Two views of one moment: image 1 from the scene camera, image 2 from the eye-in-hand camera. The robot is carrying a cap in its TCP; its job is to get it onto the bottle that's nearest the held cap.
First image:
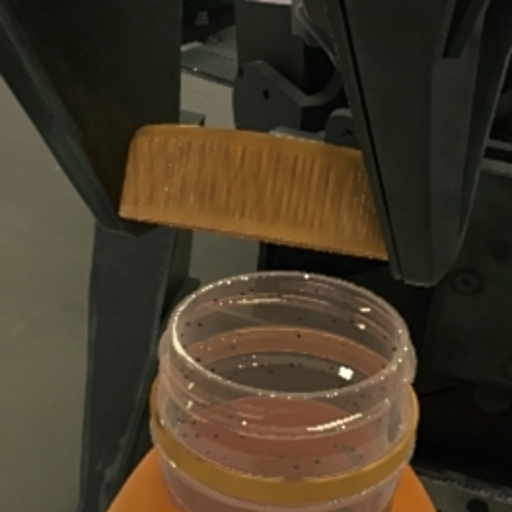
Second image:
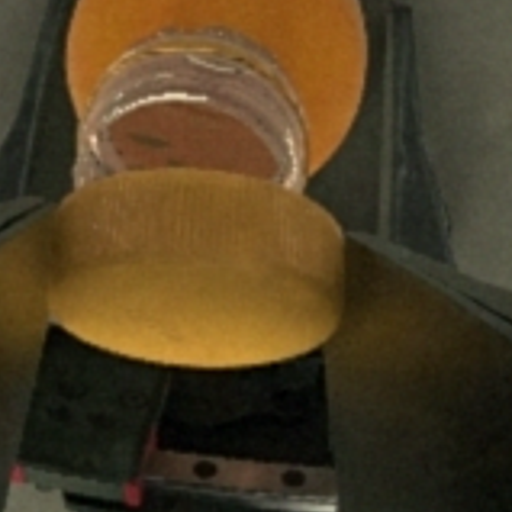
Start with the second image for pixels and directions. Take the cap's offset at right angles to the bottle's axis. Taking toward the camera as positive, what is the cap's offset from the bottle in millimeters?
1.0 mm
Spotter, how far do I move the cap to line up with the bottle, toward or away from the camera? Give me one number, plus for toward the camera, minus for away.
-1.0 mm
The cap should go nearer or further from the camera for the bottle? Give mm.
Further, 1.0 mm.
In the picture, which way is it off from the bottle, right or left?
right
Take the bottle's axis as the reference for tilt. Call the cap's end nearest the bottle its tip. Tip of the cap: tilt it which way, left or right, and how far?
7° to the right
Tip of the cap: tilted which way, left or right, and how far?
7° to the left
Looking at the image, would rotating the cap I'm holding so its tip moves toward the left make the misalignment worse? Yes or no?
Yes
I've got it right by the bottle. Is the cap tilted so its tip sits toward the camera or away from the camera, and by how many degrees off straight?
Tip toward the camera, 27°
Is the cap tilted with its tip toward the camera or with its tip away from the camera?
It's tilted 27° with its tip toward the camera.
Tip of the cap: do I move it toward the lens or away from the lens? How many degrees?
Away from the lens, 27°
